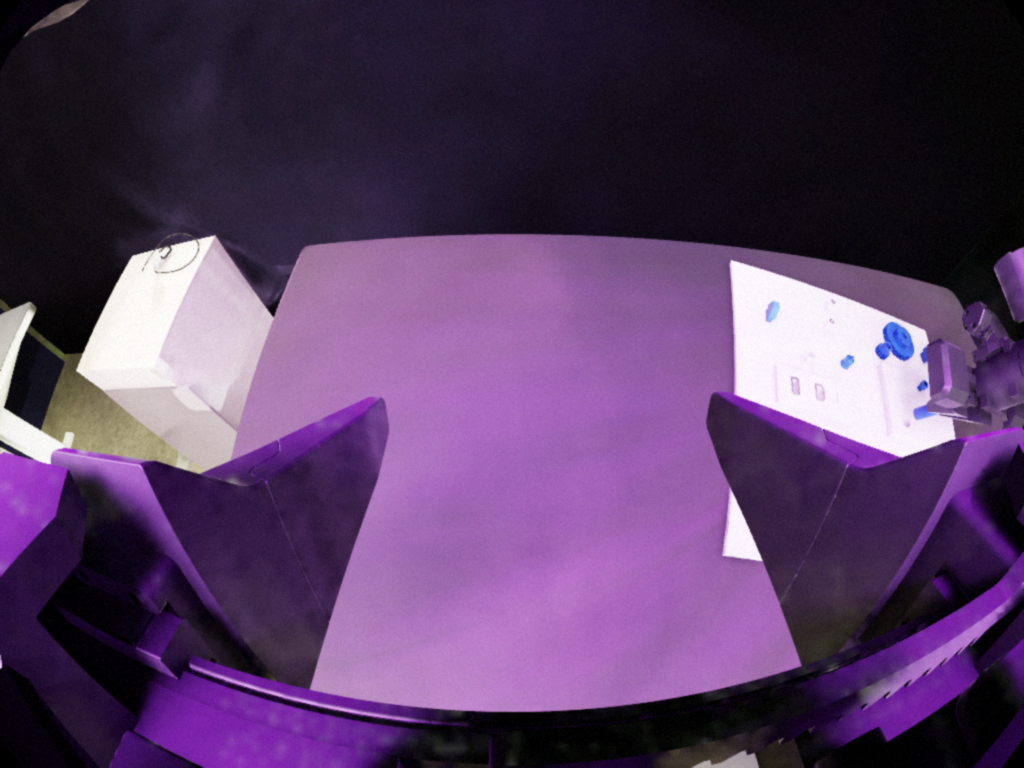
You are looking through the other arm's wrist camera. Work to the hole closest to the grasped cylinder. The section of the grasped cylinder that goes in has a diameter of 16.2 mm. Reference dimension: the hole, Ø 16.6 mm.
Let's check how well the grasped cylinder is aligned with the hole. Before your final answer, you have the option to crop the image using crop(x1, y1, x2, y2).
crop(870, 370, 970, 470)
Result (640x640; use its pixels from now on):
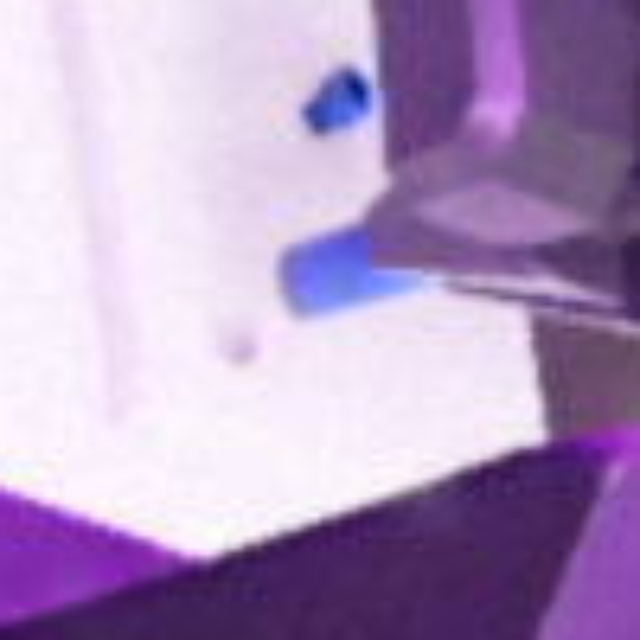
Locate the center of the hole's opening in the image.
(232, 325)
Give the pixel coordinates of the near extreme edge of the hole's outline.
(213, 338)
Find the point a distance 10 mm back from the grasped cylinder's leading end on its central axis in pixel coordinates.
(332, 272)
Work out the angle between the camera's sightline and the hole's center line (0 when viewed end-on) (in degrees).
53.7
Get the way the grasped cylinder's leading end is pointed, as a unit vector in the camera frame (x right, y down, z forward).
[0.07, 0.24, 0.97]
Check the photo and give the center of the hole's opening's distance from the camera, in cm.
63.2 cm
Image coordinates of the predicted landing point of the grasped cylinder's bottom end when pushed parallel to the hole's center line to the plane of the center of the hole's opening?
(228, 329)
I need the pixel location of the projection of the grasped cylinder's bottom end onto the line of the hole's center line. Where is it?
(303, 278)
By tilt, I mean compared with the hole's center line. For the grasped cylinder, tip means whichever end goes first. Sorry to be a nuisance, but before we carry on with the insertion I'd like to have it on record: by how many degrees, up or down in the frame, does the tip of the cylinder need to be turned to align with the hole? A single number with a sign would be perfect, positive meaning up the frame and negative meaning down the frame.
-12.5°
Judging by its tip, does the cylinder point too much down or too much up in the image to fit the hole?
up
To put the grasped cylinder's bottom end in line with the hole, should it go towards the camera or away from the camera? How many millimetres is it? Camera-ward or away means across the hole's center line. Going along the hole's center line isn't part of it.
Unclear from this view: somewhere between 4.0 mm towards and 6.0 mm away. I'd look again from closer, or from another side.
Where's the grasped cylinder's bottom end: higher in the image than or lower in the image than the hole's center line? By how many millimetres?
0.2 mm lower
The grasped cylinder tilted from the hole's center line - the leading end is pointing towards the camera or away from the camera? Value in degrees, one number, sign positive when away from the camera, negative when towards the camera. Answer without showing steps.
6.2
